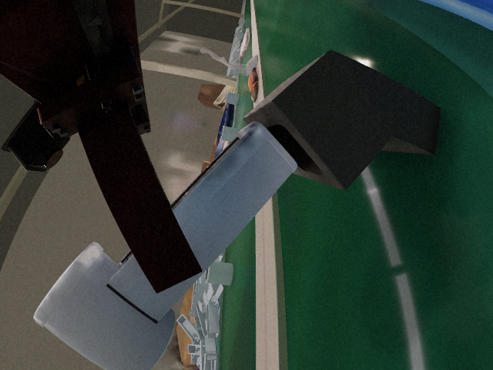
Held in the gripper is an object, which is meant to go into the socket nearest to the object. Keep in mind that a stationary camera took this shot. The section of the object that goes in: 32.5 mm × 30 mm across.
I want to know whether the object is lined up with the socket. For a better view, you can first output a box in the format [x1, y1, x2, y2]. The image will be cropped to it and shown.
[110, 50, 360, 300]
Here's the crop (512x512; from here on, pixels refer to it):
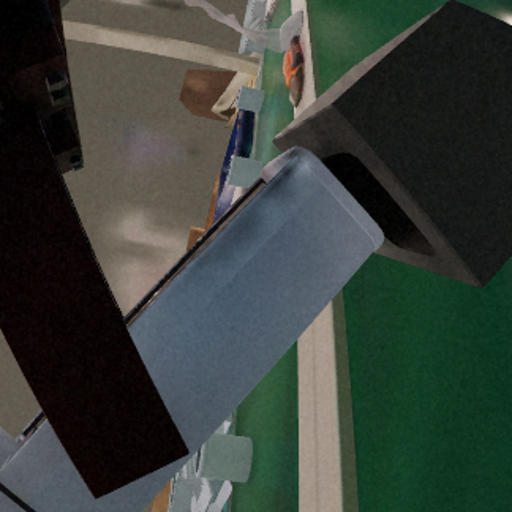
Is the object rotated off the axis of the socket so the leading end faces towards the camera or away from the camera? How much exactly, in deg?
away, 12°
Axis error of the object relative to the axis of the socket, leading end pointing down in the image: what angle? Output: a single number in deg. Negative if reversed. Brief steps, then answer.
Leading end at (324, 199)
50 mm back along its center line: (190, 343)
If it were straight, that would be at (185, 334)
The difference has a component of 11.0 px down in the image
At about 4.02 px/mm, that's 11.0 / 4.02 = 2.7 mm
Its tail end leans asin(2.7 / 50) = 3° that way, so its leading end points up in the image
Final answer: -3
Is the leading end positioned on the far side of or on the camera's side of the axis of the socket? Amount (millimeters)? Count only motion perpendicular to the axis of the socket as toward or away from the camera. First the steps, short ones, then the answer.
Leading end at (324, 199), socket at (375, 205)
Gap along the axis ≈ 7.2 mm
Pushed straight in, it lands at (343, 180)
Its miss has a component of 6.2 px away from the camera
Scale that way ≈ 0.93 px/mm
Offset = 6.2 / 0.93 = 6.7 mm
Final answer: far side, 6.7 mm
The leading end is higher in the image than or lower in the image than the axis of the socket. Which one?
higher
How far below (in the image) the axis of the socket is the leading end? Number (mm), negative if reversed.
-10.1
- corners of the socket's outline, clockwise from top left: (316, 159), (351, 150), (443, 259), (393, 246)
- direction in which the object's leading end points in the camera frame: [0.66, -0.72, 0.22]
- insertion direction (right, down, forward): [0.72, -0.70, 0.02]
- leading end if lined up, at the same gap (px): (355, 224)
